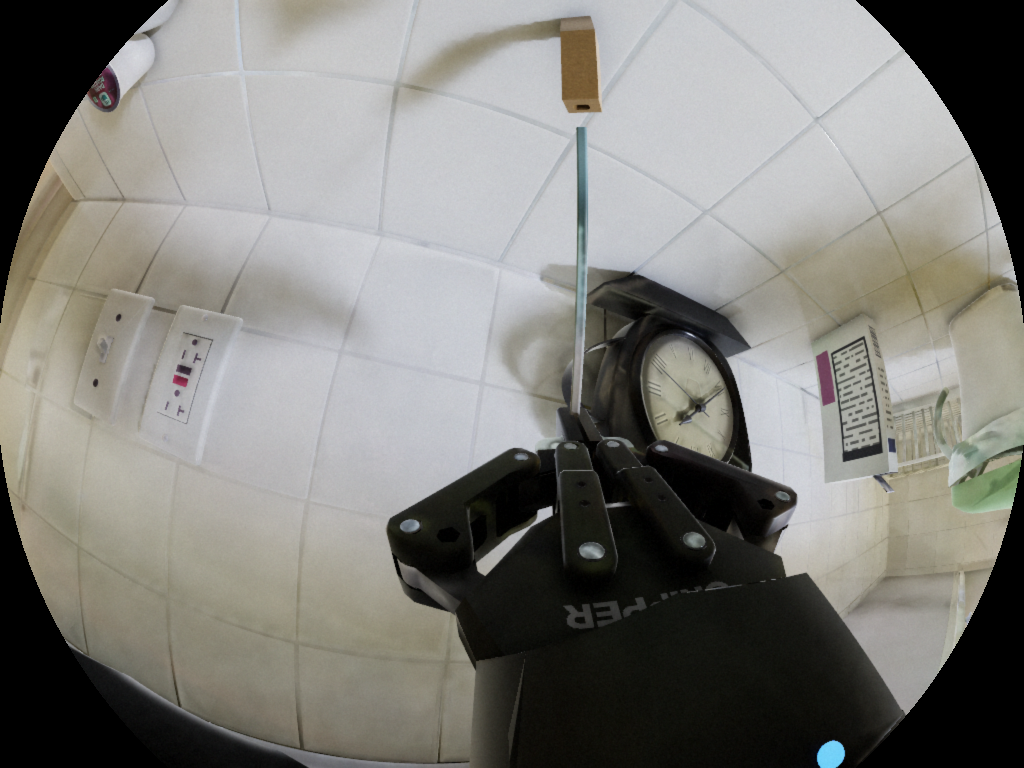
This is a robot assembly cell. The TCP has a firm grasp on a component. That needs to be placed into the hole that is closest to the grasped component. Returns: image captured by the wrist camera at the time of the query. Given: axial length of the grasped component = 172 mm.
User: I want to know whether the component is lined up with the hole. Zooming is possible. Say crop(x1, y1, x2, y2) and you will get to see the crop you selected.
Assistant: crop(520, 70, 640, 190)
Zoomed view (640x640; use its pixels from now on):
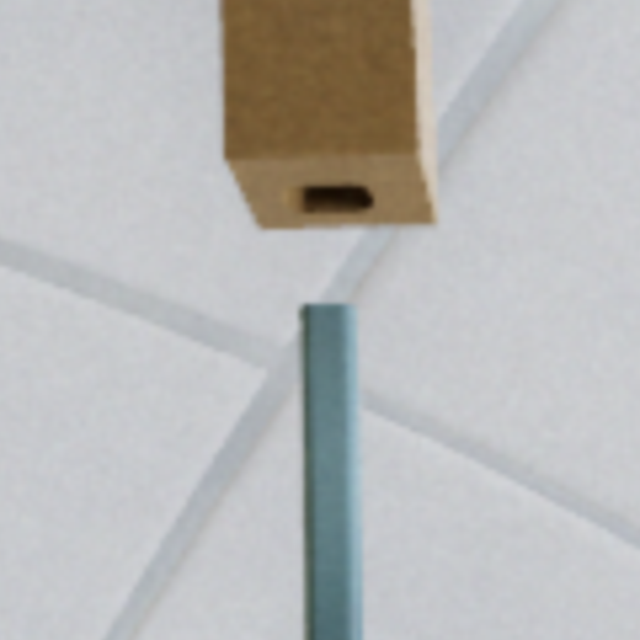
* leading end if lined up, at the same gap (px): (330, 300)
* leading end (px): (328, 309)
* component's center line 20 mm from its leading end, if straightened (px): (329, 540)
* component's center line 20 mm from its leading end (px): (332, 542)
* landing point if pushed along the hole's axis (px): (326, 208)
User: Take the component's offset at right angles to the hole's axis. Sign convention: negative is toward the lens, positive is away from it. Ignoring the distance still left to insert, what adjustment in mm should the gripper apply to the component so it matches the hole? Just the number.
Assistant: -1.9
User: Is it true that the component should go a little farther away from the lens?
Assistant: No
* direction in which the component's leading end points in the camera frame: [0.00, -0.94, -0.33]
